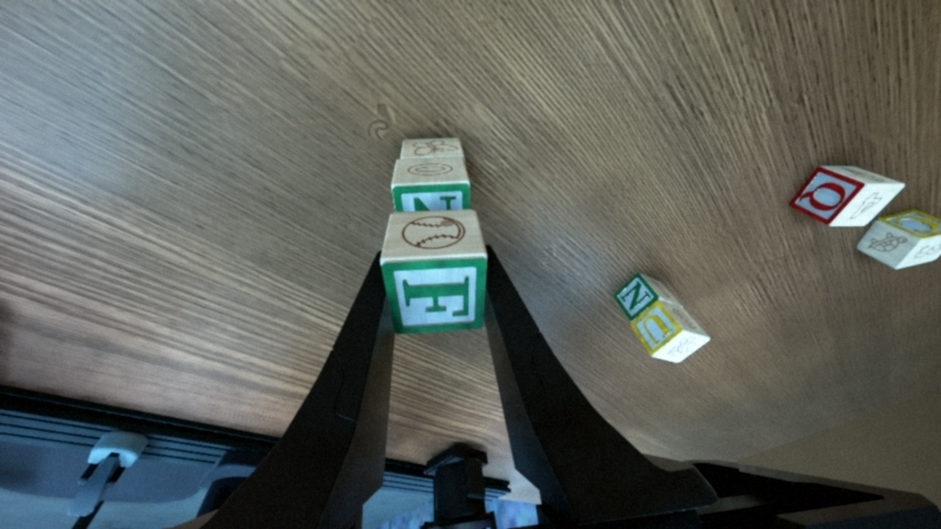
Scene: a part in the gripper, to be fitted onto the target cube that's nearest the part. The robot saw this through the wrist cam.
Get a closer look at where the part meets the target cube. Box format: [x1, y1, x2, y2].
[360, 150, 560, 350]
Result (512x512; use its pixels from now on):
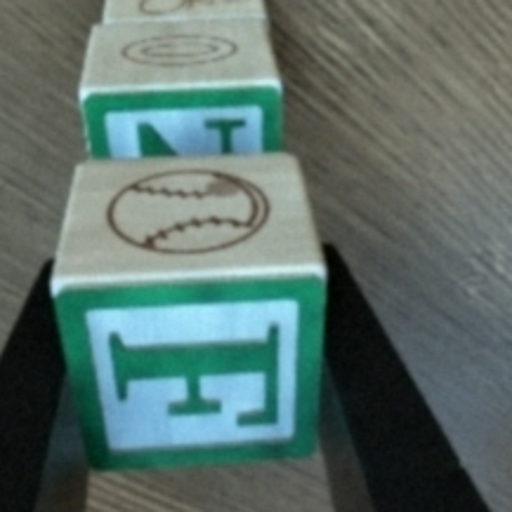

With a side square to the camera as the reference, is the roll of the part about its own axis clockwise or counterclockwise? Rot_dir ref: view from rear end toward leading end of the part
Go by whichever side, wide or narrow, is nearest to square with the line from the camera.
Counterclockwise

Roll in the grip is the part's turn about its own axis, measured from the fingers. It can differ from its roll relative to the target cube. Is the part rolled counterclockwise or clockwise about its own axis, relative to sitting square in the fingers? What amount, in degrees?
Clockwise, 1 degree

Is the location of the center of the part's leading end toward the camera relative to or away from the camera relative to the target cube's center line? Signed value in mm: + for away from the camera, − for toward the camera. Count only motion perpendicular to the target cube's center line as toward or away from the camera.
3.7

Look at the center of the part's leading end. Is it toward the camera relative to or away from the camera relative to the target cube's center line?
Away

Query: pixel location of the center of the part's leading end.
[194, 243]

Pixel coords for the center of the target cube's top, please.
[188, 177]

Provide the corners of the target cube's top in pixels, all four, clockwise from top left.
[79, 95], [281, 86], [280, 247], [107, 258]

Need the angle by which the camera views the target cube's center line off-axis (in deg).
30 degrees

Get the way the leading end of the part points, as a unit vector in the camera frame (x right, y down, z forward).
[-0.10, -0.60, 0.79]

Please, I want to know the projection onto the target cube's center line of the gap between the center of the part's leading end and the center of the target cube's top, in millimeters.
12.7 mm

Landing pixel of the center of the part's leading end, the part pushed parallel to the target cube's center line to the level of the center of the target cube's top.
[191, 198]
